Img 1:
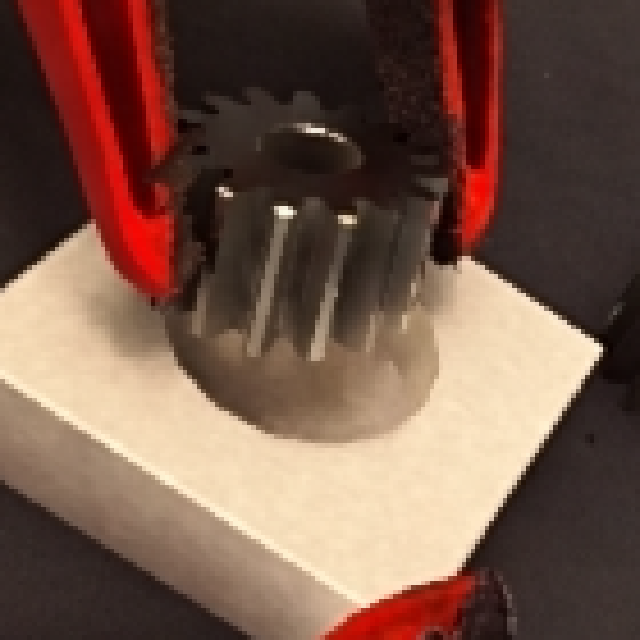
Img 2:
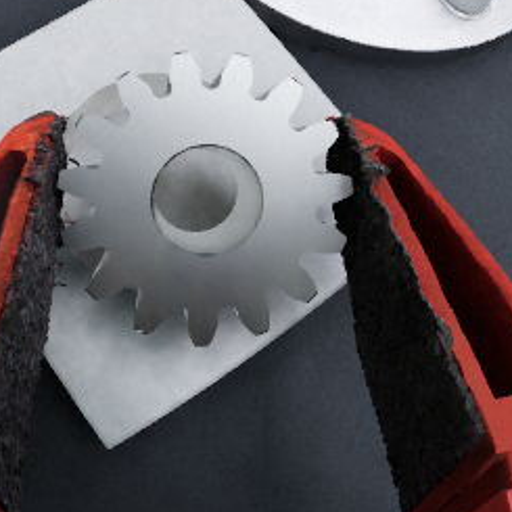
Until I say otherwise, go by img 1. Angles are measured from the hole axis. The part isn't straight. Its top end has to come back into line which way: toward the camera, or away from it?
toward
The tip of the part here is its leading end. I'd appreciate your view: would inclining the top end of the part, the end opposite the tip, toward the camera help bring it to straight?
Yes
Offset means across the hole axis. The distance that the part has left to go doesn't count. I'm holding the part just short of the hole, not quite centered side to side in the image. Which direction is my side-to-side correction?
Rightward.
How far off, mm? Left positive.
7 mm
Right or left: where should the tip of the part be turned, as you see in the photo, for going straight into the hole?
left
